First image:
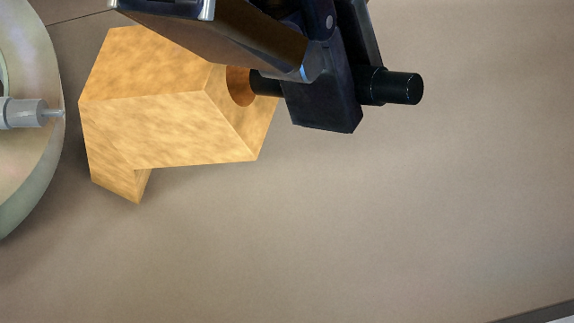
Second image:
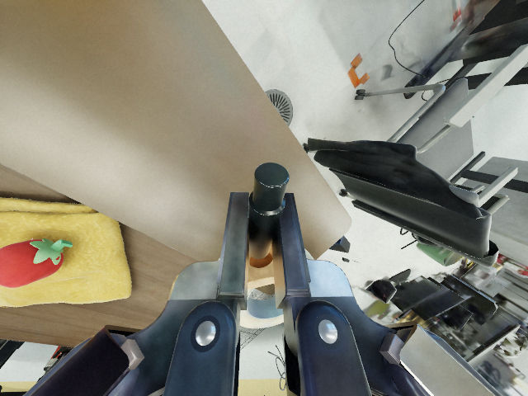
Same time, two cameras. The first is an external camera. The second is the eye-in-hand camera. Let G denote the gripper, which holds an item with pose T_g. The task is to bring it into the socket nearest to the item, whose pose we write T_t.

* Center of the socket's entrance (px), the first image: (241, 78)
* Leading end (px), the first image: (259, 76)
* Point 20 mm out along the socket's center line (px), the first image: (296, 72)
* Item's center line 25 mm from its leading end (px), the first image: (327, 81)
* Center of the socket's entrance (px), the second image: (259, 251)
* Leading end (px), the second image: (258, 248)
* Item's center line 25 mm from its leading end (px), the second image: (262, 227)
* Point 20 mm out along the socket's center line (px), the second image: (256, 240)
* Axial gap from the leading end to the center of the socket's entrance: 7 mm
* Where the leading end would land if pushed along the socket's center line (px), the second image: (259, 251)
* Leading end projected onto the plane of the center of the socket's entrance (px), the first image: (242, 78)
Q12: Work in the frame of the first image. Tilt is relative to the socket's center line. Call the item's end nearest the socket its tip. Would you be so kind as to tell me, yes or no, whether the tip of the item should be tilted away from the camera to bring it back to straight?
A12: No
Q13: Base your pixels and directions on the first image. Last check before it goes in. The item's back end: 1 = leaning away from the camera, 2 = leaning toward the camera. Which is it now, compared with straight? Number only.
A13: 2
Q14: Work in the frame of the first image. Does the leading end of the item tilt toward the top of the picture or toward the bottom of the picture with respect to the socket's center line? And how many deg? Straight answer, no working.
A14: 8° up
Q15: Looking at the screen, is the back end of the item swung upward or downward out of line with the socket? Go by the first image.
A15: downward
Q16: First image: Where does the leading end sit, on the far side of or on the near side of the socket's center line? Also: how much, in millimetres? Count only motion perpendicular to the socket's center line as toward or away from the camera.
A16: 0 mm
